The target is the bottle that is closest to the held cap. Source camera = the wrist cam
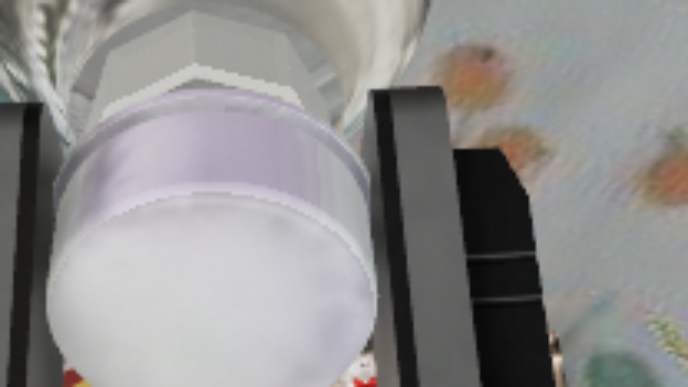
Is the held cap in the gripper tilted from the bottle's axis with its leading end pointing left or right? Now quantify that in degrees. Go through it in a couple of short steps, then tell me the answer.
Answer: Leading end at (213, 216)
10 mm back along its center line: (213, 288)
If it were straight, that would be at (215, 281)
The difference has a component of 2.0 px left
At about 10.94 px/mm, that's 2.0 / 10.94 = 0.2 mm
Its rear end leans asin(0.2 / 10) = 1° that way, so its leading end points right
Answer: 1° right
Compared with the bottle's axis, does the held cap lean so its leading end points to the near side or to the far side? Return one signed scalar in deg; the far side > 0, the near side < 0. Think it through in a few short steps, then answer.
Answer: Leading end at (213, 216)
10 mm back along its center line: (213, 288)
If it were straight, that would be at (215, 281)
The difference has a component of 7.2 px to the far side
At about 8.51 px/mm, that's 7.2 / 8.51 = 0.8 mm
Its rear end leans asin(0.8 / 10) = 5° that way, so its leading end points to the near side
Answer: -5
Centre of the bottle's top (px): (208, 174)
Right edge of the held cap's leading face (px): (375, 213)
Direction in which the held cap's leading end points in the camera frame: [-0.03, -0.60, 0.80]
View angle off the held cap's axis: 42°
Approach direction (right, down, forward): [-0.05, -0.53, 0.84]
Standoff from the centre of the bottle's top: 7.1 mm
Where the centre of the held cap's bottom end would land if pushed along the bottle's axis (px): (211, 174)
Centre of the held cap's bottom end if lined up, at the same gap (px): (209, 216)
